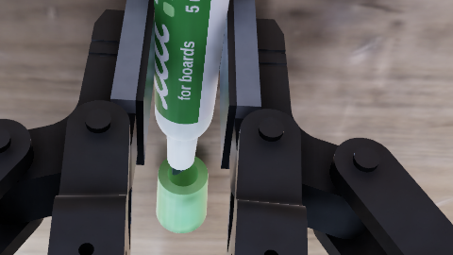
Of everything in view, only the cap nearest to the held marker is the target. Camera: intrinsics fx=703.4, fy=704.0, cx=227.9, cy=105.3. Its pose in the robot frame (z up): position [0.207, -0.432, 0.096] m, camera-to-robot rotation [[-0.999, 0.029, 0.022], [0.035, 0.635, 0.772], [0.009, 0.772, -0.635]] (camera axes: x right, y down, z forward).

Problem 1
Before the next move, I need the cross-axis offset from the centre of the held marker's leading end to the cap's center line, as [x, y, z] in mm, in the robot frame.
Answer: [-1.8, 0.2, -1.8]

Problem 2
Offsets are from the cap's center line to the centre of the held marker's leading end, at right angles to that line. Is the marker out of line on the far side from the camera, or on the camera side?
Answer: On the camera side, 1.8 mm.

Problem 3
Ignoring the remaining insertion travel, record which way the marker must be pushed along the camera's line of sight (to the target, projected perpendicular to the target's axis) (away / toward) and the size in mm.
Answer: Away, 1.8 mm

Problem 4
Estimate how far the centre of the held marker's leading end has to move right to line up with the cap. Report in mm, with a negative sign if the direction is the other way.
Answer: +1.8

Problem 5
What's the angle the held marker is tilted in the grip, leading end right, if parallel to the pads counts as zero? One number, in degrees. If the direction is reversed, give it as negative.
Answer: -0.4

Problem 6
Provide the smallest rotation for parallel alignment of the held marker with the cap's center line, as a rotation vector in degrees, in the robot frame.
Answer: [0, 0, 1]

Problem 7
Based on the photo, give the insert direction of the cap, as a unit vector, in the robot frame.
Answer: [0.11, 0.99, -0.01]

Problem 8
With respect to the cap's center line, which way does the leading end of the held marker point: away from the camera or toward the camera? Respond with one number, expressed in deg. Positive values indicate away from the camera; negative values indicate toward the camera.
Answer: +0.4

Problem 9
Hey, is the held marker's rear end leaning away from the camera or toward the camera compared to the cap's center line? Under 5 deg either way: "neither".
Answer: neither

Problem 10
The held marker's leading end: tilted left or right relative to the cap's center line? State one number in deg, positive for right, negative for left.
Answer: -1.0

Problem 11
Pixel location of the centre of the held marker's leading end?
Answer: [177, 172]

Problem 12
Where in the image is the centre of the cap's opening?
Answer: [183, 173]

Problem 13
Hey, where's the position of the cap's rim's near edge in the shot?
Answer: [182, 186]

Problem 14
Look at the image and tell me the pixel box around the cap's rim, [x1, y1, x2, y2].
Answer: [167, 160, 198, 186]

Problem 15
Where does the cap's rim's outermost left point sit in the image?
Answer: [167, 173]

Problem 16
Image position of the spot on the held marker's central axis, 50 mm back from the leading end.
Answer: [184, 63]

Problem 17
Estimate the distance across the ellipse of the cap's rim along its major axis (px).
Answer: 31 px

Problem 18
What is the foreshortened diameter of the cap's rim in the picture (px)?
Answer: 25 px

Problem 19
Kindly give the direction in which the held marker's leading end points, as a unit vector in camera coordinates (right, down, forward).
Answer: [-0.09, 0.62, 0.78]

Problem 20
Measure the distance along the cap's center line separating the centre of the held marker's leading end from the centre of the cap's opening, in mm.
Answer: 3.0 mm

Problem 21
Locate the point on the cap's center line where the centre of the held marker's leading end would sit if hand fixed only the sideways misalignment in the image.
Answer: [183, 168]

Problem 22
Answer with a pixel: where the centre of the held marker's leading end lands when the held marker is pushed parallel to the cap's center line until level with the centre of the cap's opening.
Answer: [177, 178]

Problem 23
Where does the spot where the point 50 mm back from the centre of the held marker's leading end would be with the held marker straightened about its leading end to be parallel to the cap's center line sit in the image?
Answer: [180, 62]
